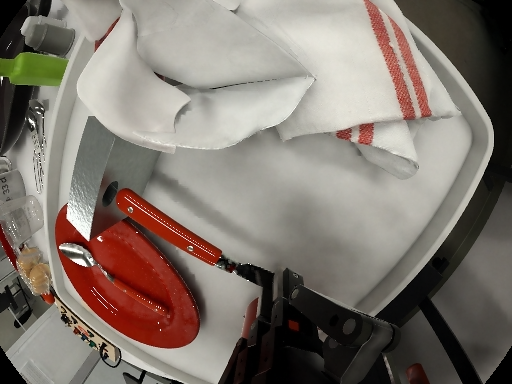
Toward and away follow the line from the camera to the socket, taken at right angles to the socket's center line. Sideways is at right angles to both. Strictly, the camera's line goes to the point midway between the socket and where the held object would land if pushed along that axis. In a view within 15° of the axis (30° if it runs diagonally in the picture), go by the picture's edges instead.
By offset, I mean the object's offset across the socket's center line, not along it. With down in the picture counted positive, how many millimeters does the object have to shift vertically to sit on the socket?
3.8 mm

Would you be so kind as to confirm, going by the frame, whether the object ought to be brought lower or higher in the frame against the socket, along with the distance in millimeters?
Lower, 3.8 mm

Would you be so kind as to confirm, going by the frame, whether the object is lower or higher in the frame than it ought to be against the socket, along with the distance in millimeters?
Higher, 3.8 mm

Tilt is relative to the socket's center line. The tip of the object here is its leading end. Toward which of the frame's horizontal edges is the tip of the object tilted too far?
Toward the bottom edge

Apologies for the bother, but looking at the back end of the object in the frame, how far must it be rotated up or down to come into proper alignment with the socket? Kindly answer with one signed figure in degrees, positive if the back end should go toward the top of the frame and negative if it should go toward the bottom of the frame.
-3.2°

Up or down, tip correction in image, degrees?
Up 3.2°

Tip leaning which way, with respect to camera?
Toward the camera.

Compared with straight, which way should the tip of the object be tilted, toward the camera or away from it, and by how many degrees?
Away from the camera, 4.0°

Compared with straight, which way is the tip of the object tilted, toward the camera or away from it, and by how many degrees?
Toward the camera, 4.0°
